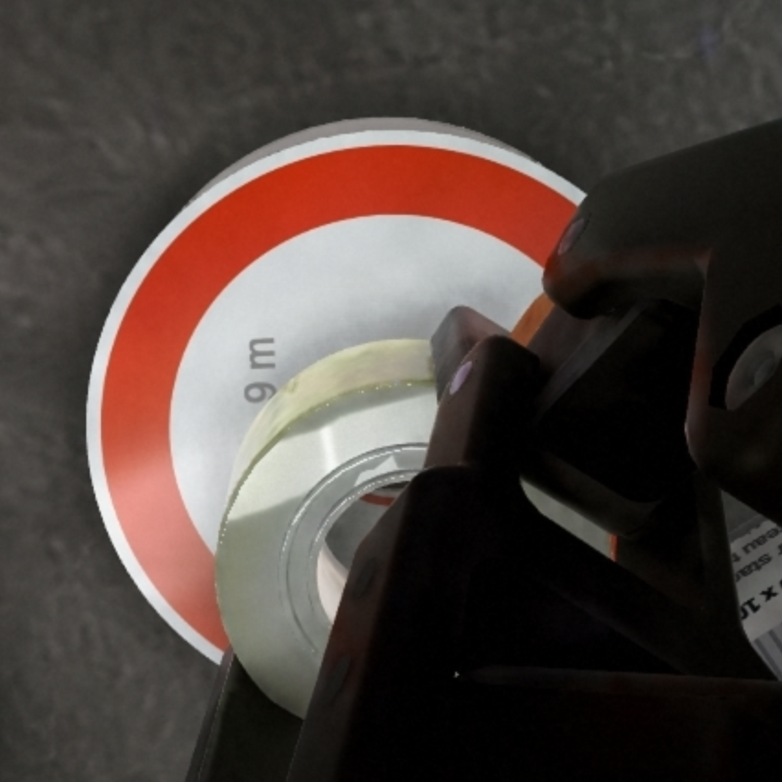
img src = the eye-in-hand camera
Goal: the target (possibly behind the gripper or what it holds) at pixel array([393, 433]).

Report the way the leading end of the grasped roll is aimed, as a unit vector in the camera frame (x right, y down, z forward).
[-0.03, -0.15, 0.99]
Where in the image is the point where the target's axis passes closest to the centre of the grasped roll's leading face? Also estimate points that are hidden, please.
(398, 466)
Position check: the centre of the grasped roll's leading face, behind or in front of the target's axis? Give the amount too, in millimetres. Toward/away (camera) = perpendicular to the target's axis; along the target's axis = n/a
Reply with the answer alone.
behind, 8.4 mm
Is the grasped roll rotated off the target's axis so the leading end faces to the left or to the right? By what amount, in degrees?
left, 0.3 deg
